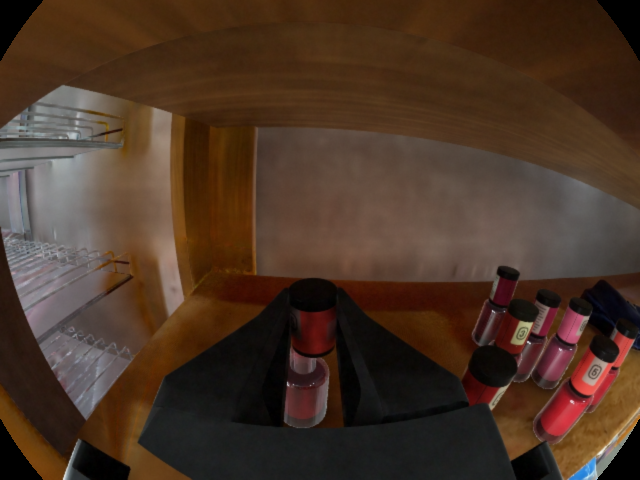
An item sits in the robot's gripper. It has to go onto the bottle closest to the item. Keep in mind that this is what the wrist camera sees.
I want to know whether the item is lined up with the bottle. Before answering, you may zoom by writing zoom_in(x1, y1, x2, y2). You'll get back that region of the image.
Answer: zoom_in(280, 260, 380, 360)
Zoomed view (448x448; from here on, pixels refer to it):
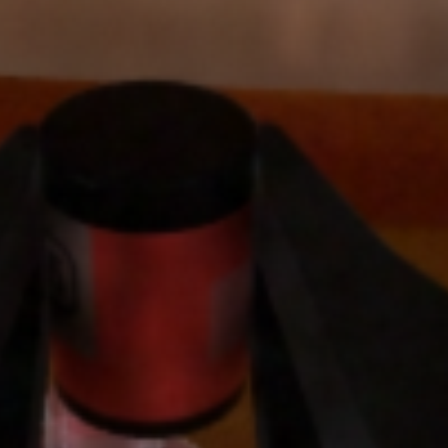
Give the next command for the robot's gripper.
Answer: Tilt the item's rear end 3° right, pivoting on its lower end. Move the item 5 mm left and 3 mm to the near side. Then guide it straight on.
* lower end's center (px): (150,373)
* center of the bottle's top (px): (105,401)
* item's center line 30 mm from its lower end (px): (148,141)
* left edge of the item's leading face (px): (53,371)
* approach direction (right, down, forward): [-0.06, 0.96, 0.28]
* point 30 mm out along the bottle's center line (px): (113,168)
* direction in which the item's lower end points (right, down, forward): [0.00, 0.95, 0.30]
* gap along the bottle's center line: 2 mm
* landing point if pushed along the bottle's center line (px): (149,387)
